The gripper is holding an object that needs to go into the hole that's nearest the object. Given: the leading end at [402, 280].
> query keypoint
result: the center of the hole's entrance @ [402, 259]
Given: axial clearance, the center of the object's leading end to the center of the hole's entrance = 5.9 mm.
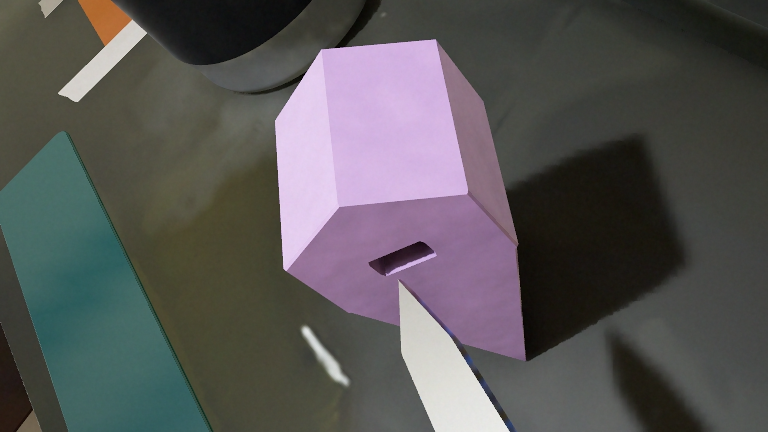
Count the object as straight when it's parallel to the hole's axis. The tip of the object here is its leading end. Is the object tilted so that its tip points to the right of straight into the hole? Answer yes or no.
no

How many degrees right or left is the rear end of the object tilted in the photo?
12° right.

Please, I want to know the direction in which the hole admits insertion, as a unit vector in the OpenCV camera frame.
[-0.12, -0.82, 0.56]

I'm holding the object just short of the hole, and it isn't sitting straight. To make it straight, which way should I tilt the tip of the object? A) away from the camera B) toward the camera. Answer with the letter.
B

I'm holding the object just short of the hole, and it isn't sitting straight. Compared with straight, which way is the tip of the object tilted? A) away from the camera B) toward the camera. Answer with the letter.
A

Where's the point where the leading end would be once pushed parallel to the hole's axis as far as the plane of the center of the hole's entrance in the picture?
[397, 252]

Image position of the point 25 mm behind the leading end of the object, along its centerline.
[453, 402]

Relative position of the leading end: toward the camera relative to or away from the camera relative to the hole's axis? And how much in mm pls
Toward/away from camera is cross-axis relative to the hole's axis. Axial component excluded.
Toward, 2.4 mm

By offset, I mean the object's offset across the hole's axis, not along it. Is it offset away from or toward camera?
Toward

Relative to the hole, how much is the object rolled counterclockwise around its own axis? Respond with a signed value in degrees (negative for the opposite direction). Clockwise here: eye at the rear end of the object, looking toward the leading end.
3

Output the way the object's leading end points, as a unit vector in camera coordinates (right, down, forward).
[-0.31, -0.71, 0.63]
